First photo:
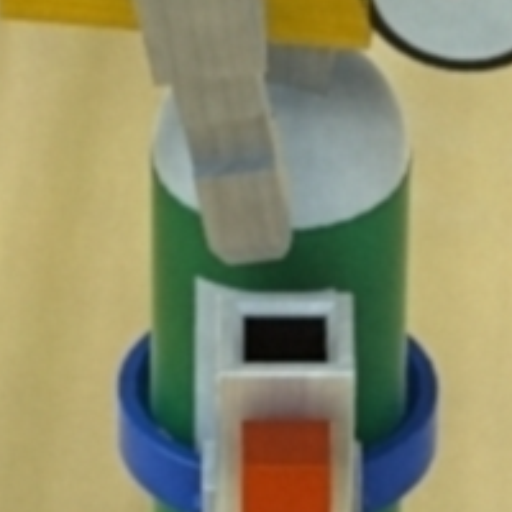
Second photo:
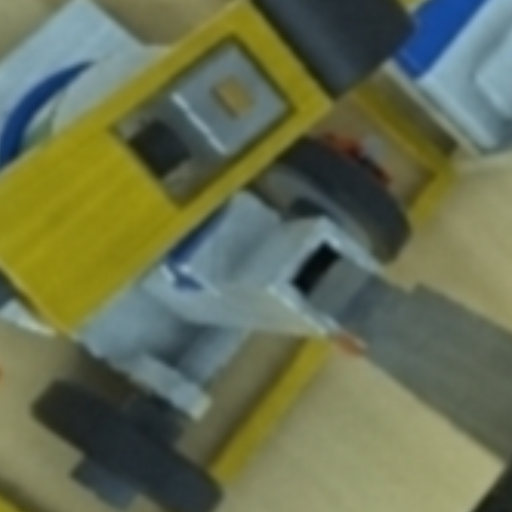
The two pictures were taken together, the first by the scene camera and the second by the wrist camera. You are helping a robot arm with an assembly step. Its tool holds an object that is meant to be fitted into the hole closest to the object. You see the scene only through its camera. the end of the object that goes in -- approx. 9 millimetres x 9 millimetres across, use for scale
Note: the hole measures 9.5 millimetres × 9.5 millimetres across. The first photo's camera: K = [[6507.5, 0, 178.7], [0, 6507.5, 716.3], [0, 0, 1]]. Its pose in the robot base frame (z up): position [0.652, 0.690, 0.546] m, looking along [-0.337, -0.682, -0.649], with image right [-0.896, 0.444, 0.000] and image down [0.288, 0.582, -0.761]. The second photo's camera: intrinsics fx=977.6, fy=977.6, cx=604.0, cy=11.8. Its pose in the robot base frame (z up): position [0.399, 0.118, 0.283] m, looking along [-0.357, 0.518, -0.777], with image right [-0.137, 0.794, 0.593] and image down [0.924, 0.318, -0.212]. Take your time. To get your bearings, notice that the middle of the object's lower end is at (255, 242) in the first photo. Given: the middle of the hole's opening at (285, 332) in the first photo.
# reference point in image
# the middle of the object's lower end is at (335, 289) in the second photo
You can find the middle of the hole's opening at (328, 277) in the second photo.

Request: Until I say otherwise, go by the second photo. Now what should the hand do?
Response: Tilt the object's rear end 12.9 degrees up in the image, pivoting on its leading end. Move the object 0.20 cm up in the image and 0.30 cm away from the camera. Then push it straight in.

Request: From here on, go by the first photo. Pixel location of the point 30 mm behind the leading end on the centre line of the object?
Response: (210, 44)

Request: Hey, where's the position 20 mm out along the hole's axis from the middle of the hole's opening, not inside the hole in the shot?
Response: (287, 184)

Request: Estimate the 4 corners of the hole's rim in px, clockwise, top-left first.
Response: (238, 304), (331, 304), (332, 360), (239, 360)

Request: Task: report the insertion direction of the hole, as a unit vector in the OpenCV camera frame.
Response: [0.00, 0.76, 0.65]

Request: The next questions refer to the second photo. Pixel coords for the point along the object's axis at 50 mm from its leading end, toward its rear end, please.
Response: (489, 388)

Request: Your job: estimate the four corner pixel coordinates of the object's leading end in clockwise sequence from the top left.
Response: (335, 257), (365, 284), (335, 320), (304, 294)

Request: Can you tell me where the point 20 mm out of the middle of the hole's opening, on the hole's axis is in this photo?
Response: (376, 276)

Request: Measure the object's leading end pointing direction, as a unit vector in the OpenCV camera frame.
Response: [-0.60, -0.01, 0.80]

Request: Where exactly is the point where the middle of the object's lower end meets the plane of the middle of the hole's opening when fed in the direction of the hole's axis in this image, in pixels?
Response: (310, 288)

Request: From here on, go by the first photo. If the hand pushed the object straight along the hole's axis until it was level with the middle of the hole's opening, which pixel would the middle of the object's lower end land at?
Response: (254, 325)
